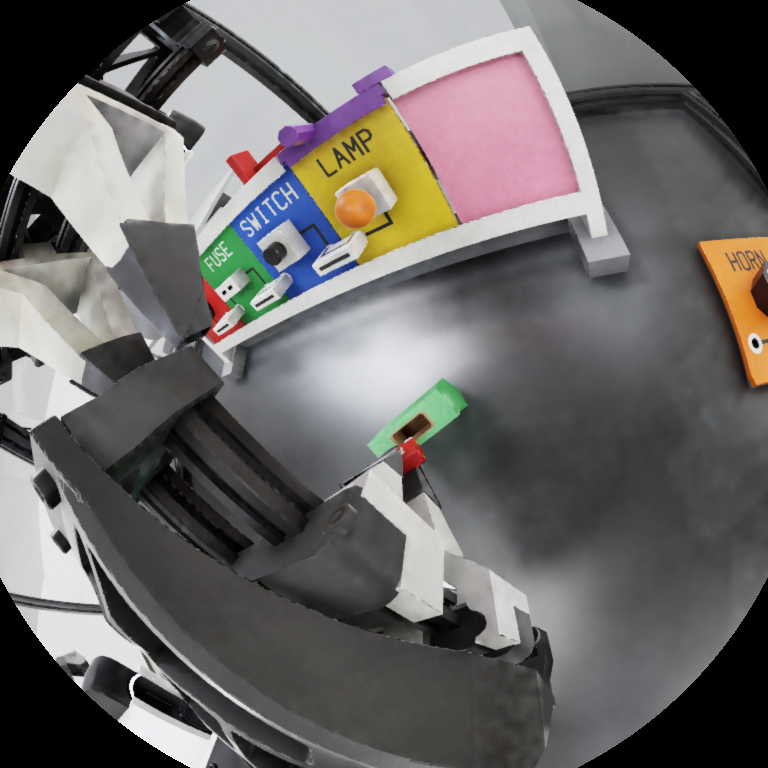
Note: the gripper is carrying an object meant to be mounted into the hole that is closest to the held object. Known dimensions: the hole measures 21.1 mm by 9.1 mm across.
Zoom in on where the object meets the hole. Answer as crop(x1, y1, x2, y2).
crop(360, 380, 460, 480)
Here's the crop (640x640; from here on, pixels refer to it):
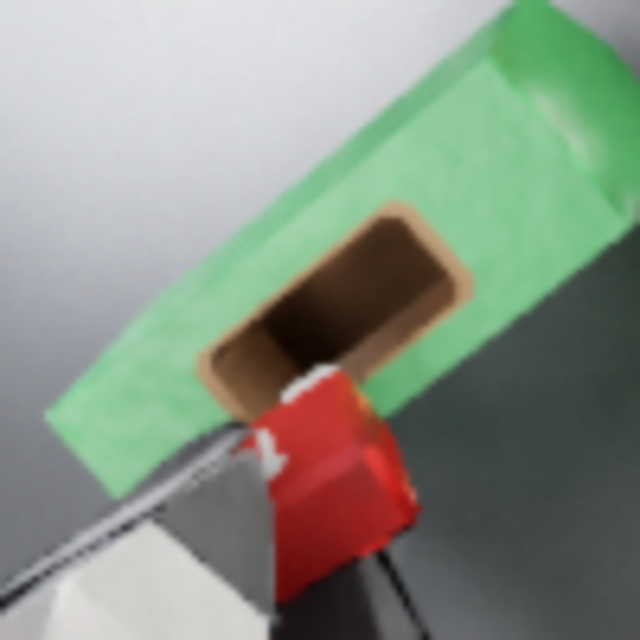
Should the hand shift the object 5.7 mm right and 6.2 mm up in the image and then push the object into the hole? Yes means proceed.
No. Tilt the object's back end 19 degrees left and 2 degrees up in the image, pivoting on its leading end. Roll it 9 degrees counterclockwise, as seen from its back end. Then make that move, and push it straight in.
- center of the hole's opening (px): (331, 328)
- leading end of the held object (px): (246, 416)
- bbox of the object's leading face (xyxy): [157, 356, 335, 474]
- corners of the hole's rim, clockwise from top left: (201, 360), (392, 207), (466, 293), (273, 442)
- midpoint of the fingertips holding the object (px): (299, 496)
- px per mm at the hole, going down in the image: 11.6
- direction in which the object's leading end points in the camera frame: [-0.04, -0.22, 0.97]
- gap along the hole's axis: 5.3 mm
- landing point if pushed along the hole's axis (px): (261, 392)
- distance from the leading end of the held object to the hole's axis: 8.4 mm
